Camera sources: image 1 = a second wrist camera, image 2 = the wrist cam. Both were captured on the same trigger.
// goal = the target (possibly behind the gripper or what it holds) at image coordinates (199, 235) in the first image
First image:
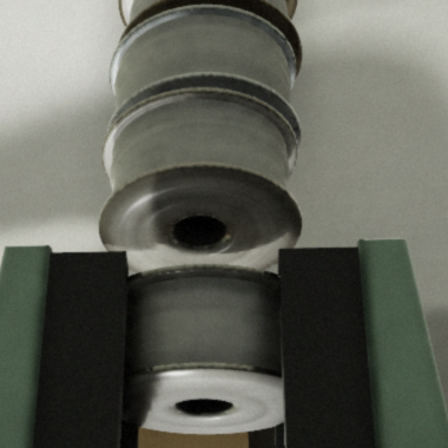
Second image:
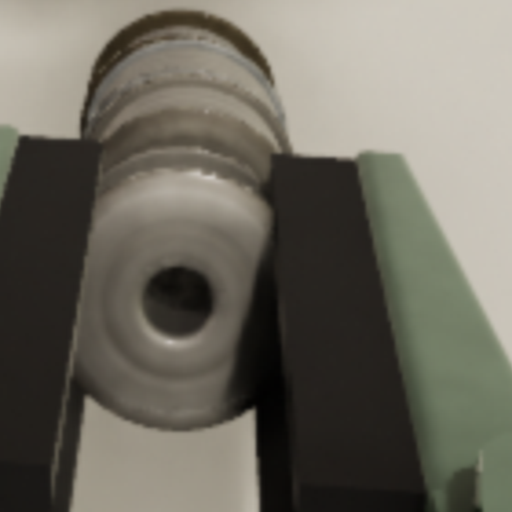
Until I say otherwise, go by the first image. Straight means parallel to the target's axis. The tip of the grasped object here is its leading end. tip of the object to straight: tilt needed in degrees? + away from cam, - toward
+10.2°

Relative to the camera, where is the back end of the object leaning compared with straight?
Away from the camera

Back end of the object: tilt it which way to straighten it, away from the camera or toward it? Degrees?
Toward the camera, 10.2°
